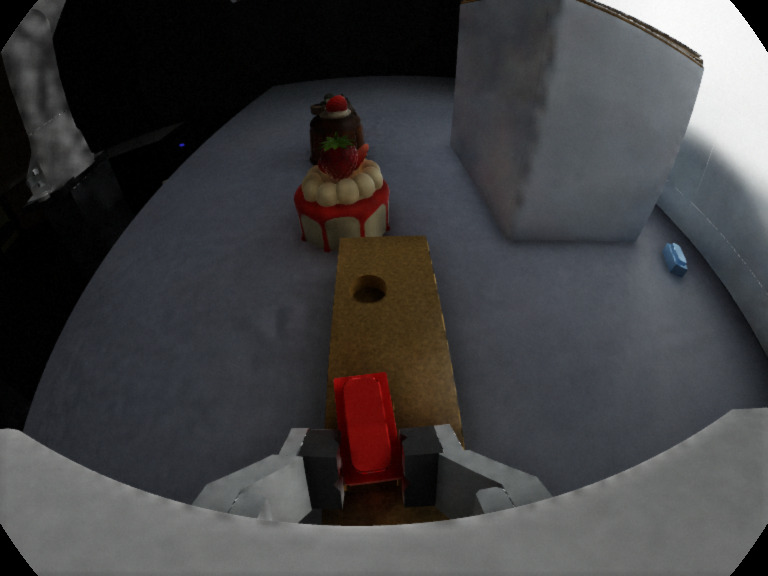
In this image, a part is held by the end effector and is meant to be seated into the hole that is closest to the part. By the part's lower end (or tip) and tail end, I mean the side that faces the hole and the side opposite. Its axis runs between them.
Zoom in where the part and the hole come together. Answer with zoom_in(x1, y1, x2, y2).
zoom_in(290, 370, 460, 540)
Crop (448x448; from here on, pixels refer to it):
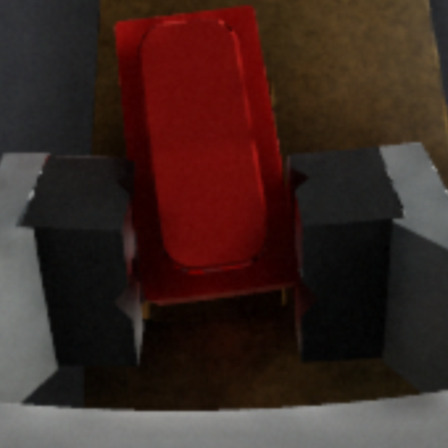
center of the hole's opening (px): [210, 194]
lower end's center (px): [206, 166]
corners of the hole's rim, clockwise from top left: [143, 79], [273, 76], [286, 317], [140, 319]
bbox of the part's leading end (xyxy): [124, 34, 298, 305]
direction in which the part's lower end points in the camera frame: [0.00, 0.62, 0.79]
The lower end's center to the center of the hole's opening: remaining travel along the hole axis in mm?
Unclear when looking along the axis: about 9 to 21 mm. A side view would help.
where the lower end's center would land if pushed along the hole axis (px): [211, 188]
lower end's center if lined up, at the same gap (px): [205, 173]
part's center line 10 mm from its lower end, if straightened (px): [200, 140]
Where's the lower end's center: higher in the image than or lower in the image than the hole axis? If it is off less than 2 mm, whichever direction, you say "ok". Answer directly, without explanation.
ok
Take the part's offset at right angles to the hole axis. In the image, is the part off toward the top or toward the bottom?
Top
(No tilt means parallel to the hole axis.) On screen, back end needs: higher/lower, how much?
Higher, 4°
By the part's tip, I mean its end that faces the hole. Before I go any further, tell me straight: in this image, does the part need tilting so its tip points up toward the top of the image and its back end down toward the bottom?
No
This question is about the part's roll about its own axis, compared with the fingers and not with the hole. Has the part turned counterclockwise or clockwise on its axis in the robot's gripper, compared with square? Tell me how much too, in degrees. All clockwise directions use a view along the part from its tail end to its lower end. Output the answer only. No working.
counterclockwise, 6 degrees
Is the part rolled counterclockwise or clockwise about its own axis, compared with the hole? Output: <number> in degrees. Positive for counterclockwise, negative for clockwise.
7
